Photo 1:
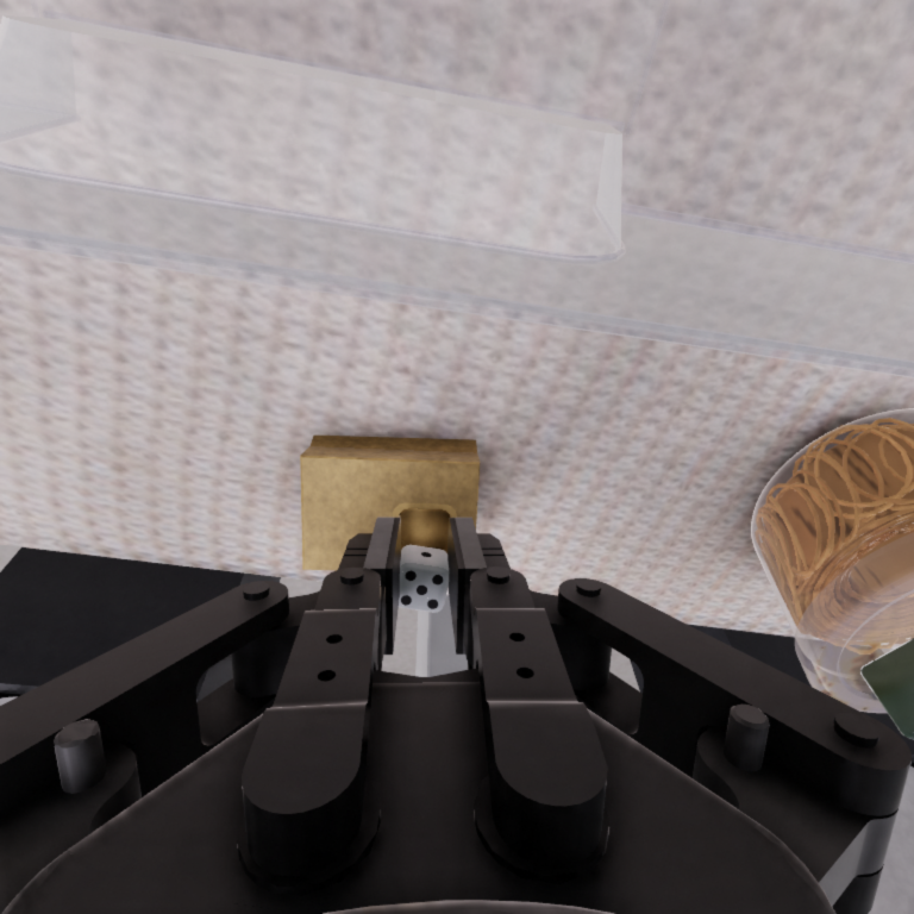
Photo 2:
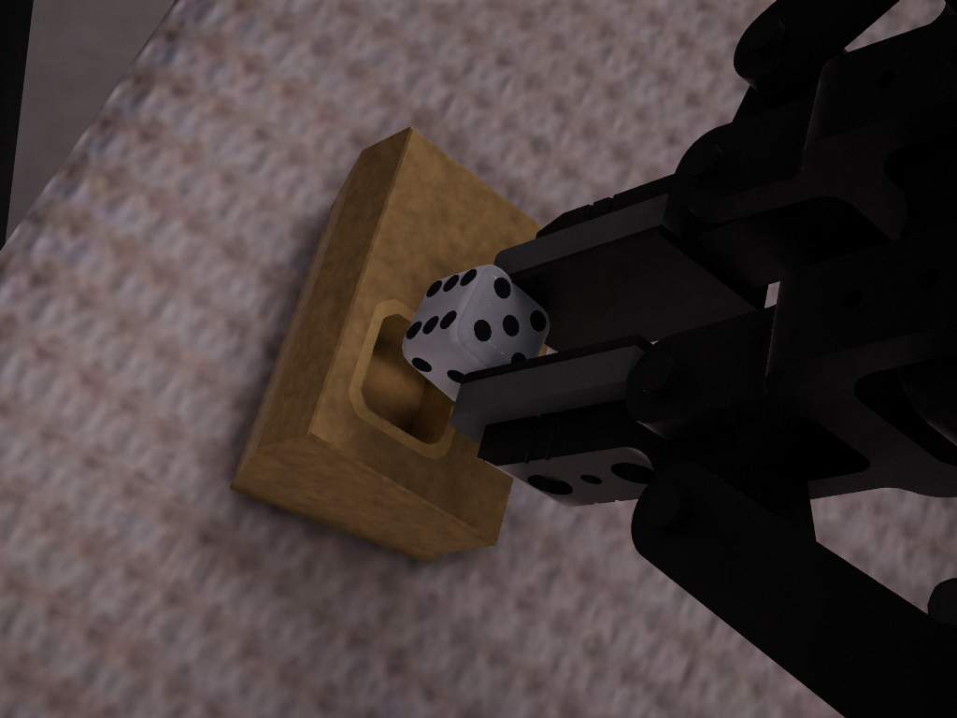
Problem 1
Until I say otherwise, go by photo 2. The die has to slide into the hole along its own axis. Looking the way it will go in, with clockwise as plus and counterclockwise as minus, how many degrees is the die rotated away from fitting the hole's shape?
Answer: +8°
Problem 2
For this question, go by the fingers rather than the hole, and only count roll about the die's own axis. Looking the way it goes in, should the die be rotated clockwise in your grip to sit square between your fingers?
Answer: No
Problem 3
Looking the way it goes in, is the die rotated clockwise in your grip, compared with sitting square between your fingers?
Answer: Yes
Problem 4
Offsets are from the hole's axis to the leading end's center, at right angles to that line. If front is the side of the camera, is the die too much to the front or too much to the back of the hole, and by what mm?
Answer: Too much to the front, 4.0 mm.
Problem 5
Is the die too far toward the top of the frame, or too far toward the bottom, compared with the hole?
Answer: Too far toward the top
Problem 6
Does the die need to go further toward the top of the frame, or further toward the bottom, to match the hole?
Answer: Further toward the bottom
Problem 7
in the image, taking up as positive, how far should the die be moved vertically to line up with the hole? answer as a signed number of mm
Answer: -3.8 mm
